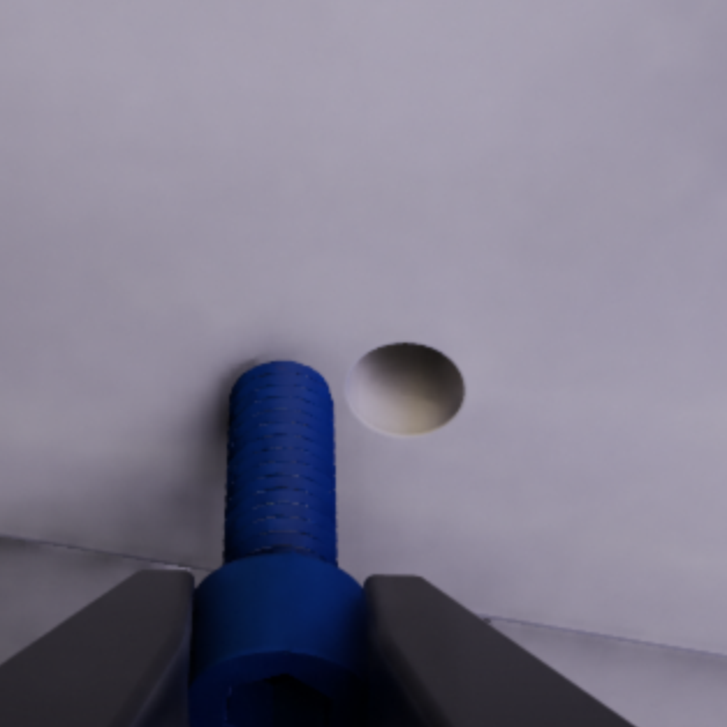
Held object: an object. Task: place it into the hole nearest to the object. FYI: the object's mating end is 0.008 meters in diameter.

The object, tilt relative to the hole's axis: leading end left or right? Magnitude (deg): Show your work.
Leading end at (281, 398)
20 mm back along its center line: (279, 605)
If it were straight, that would be at (259, 580)
The difference has a component of 21.7 px right
At about 14.72 px/mm, that's 21.7 / 14.72 = 1.5 mm
Its rear end leans asin(1.5 / 20) = 4° that way, so its leading end points left
Answer: 4° left

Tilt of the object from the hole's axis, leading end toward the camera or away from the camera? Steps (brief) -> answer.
If it were straight, the object would be seen about 38° from end-on
It's seen about 45° from end-on
Its rear end leans 45 - 38 = 7° away from the camera, so its leading end points toward the camera
Answer: Toward

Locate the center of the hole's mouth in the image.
(405, 391)

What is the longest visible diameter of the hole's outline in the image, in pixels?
115

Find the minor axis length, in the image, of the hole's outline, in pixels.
91

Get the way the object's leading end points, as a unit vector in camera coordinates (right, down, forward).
[0.01, -0.65, 0.76]

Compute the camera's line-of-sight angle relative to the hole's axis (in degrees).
38

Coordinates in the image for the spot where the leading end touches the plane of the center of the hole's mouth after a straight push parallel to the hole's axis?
(283, 383)

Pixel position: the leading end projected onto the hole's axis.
(404, 406)
